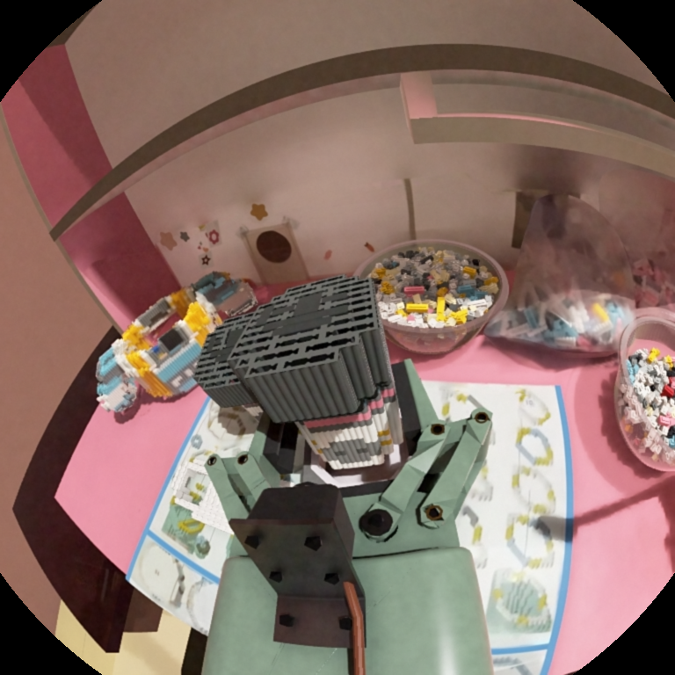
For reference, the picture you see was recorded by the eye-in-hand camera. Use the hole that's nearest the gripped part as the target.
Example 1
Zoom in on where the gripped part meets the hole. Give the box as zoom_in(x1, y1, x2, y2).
zoom_in(250, 270, 550, 570)
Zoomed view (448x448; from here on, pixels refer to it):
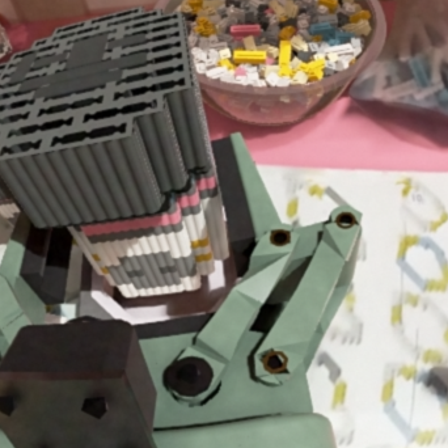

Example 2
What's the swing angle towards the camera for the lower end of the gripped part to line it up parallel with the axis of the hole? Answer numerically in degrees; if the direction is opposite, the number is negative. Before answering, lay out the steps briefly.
If it were straight, the gripped part would be seen about 26° from end-on
It's seen about 39° from end-on
Its back end leans 39 - 26 = 13° further from the camera, so its lower end points nearer to the camera
So: -13
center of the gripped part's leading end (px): (162, 247)
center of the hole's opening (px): (168, 258)
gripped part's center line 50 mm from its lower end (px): (133, 171)
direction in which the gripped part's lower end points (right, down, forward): [0.28, 0.81, 0.52]
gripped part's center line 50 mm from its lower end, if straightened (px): (139, 191)
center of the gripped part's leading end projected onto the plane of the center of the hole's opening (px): (167, 257)
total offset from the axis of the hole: 1.1 mm
